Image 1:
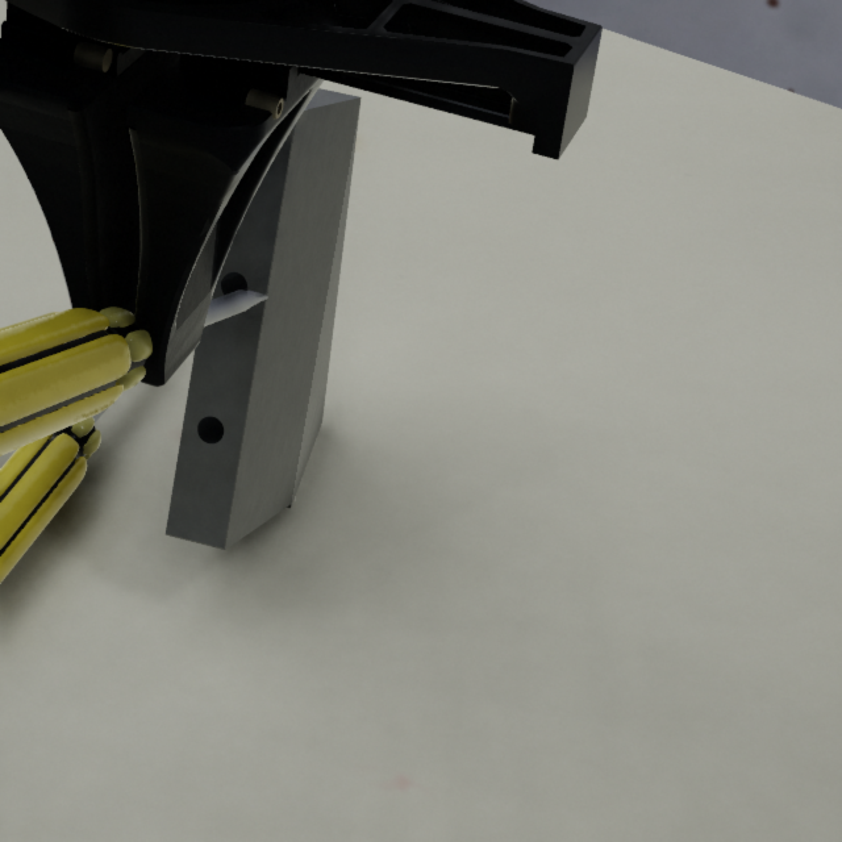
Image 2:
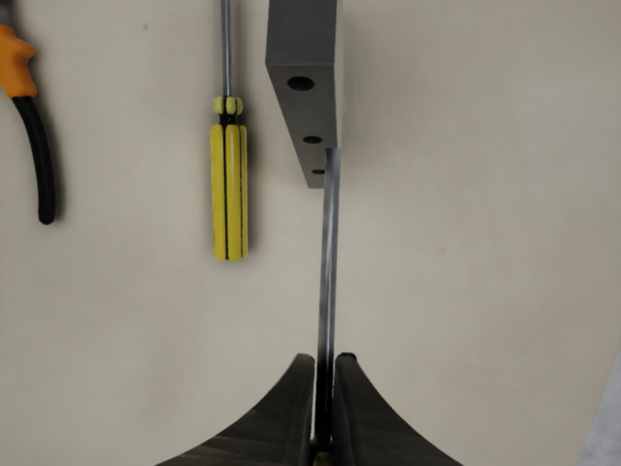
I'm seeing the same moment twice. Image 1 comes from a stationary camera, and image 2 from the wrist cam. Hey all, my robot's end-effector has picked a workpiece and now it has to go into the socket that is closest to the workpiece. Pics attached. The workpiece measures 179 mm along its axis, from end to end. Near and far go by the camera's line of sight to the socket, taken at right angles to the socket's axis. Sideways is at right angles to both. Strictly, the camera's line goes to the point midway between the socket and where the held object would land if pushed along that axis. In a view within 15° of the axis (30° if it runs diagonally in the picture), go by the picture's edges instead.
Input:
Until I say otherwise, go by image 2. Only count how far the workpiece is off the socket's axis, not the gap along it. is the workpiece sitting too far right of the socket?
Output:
yes
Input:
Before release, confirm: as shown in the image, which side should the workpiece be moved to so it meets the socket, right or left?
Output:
Left
